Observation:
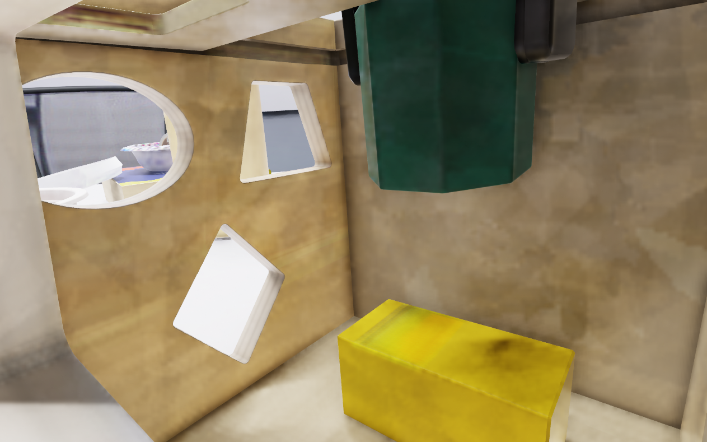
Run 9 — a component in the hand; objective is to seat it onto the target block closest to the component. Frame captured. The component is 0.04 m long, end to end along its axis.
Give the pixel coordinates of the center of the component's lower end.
[445, 172]

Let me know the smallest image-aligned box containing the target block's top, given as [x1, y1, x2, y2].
[335, 297, 576, 418]

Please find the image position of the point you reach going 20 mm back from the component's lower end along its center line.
[442, 90]

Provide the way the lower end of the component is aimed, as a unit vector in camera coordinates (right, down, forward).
[0.12, 0.94, 0.33]

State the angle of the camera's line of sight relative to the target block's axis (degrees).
58

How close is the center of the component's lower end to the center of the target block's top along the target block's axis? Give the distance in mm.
47.5 mm

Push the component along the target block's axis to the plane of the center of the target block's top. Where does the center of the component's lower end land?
[445, 337]

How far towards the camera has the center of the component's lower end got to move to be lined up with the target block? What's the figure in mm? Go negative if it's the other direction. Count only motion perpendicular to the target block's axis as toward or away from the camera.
2.1

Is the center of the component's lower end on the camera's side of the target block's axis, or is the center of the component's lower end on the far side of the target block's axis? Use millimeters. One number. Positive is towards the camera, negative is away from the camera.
-2.1

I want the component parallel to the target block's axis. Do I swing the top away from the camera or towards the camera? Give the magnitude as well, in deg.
4 degrees away

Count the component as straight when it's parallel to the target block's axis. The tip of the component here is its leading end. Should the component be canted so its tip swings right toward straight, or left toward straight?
Left

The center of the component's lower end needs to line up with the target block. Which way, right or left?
right

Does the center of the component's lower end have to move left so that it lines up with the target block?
no
